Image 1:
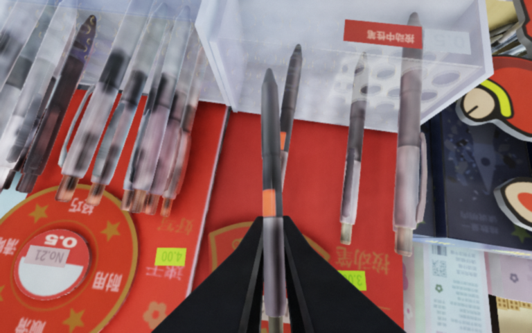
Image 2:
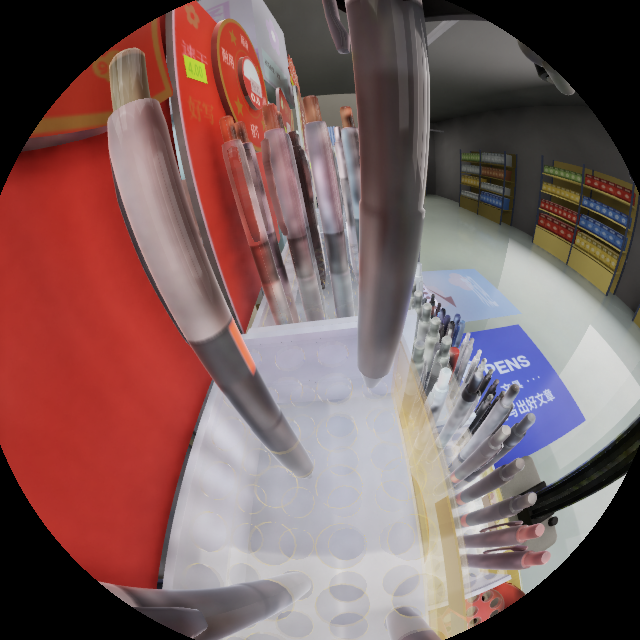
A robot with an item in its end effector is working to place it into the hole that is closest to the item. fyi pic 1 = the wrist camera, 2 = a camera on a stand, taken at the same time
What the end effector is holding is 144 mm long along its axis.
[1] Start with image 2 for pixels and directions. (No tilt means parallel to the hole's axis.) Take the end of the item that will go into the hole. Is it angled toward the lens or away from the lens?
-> Away from the lens
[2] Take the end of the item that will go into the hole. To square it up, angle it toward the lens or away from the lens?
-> Toward the lens
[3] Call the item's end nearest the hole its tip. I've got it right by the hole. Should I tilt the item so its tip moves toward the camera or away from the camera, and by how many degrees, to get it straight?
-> Tip toward the camera, 10°
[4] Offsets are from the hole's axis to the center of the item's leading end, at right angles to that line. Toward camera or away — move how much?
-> 4 mm away from the camera.
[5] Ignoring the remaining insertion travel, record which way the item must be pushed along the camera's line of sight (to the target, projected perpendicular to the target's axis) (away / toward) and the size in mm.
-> Away, 4 mm
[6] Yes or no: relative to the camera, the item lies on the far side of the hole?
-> No
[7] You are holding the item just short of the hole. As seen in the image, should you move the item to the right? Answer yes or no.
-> Yes
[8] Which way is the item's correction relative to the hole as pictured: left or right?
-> Right
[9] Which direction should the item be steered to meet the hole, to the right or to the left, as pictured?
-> It should be steered to the right.
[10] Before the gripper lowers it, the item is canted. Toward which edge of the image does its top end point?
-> Right
